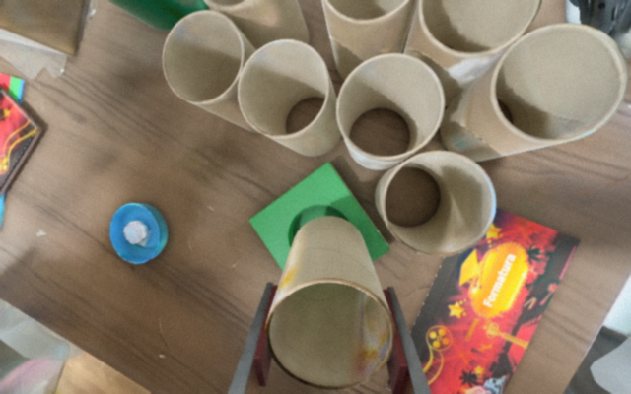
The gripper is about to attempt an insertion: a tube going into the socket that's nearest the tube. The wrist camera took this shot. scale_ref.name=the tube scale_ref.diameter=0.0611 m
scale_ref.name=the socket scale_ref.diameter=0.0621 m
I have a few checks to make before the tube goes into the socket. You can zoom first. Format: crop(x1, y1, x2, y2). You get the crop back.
crop(230, 150, 440, 360)
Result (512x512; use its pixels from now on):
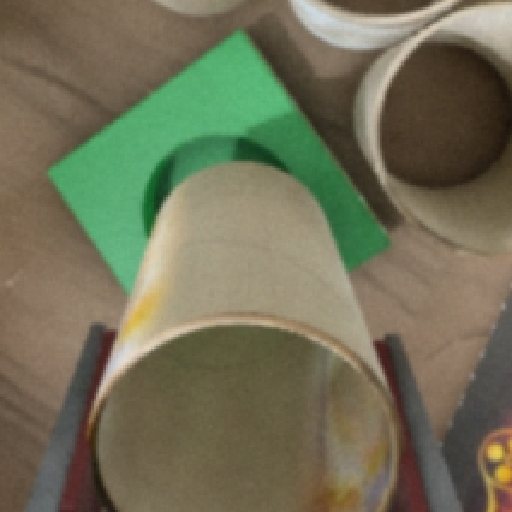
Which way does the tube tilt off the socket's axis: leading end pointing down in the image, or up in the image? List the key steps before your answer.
Leading end at [241, 246]
50 mm back along its center line: [242, 326]
If it were straight, that would be at [214, 293]
The difference has a component of 32.9 px down in the image
At about 3.72 px/mm, that's 32.9 / 3.72 = 8.8 mm
Its back end leans asin(8.8 / 50) = 10° that way, so its leading end points up in the image
Answer: up
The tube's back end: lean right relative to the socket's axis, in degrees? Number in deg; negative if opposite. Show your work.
Leading end at [241, 246]
50 mm back along its center line: [242, 326]
If it were straight, that would be at [214, 293]
The difference has a component of 26.7 px right
At about 3.74 px/mm, that's 26.7 / 3.74 = 7.1 mm
Its back end leans asin(7.1 / 50) = 8° that way, so its leading end points left
Answer: 8
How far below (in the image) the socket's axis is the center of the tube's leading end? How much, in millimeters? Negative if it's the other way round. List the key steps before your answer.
Leading end at [241, 246], socket at [220, 214]
Gap along the axis ≈ 21.3 mm
Pushed straight in, it lands at [249, 232]
Its miss has a component of 16.5 px down in the image
Scale that way ≈ 2.61 px/mm
Offset = 16.5 / 2.61 = 6.3 mm
Answer: 6.3
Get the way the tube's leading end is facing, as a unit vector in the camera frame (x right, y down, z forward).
[0.05, -0.22, 0.98]
